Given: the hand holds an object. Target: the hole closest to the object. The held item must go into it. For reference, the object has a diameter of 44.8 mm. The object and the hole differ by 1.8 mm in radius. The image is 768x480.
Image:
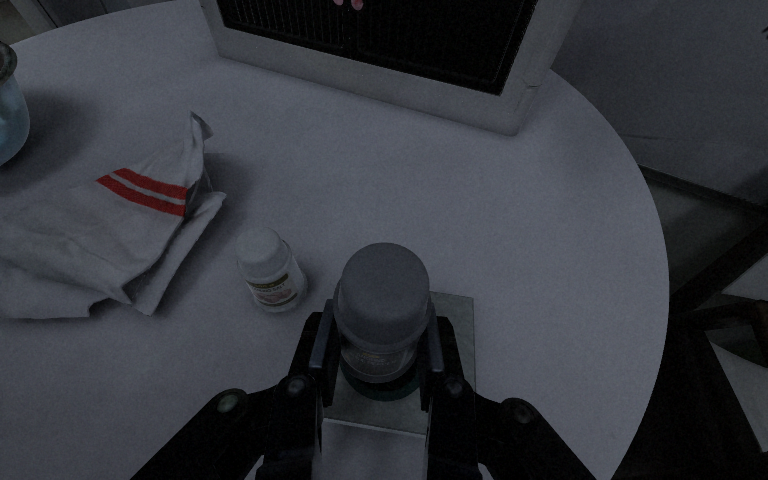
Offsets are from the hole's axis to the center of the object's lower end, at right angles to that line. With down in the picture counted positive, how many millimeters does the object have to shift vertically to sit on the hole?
-3.2 mm
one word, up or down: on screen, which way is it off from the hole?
down
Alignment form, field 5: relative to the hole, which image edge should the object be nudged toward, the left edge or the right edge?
Right edge
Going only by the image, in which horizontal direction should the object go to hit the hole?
Rightward
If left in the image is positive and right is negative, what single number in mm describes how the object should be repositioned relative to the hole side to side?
-6.4 mm
